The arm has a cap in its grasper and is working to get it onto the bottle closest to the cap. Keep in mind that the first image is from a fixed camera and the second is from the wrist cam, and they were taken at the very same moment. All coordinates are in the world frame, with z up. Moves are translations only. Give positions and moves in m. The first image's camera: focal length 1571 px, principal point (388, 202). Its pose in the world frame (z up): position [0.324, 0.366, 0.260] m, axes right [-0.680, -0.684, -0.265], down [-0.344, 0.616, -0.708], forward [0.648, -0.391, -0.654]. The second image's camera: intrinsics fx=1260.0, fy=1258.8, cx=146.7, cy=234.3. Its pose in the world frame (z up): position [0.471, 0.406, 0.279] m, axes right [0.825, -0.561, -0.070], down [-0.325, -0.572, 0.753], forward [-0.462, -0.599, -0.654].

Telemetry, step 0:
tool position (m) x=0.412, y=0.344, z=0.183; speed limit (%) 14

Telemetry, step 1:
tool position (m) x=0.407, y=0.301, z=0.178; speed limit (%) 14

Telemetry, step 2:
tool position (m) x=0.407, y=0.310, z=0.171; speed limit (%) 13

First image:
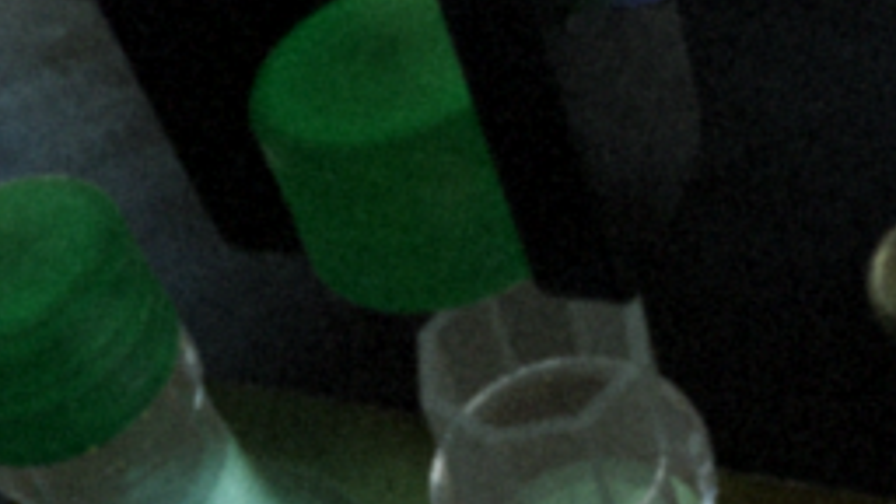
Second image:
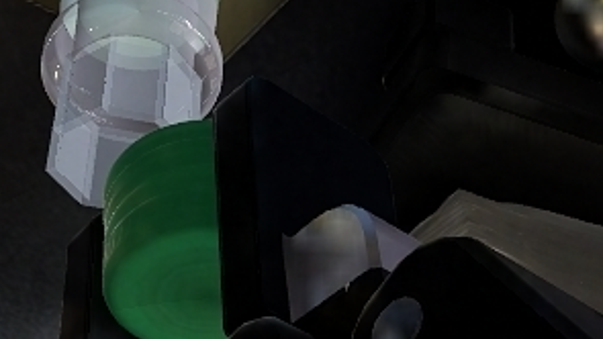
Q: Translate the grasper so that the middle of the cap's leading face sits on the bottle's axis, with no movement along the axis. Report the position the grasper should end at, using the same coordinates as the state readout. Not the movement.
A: x=0.396, y=0.314, z=0.171
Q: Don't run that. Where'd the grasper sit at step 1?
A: x=0.407, y=0.301, z=0.178
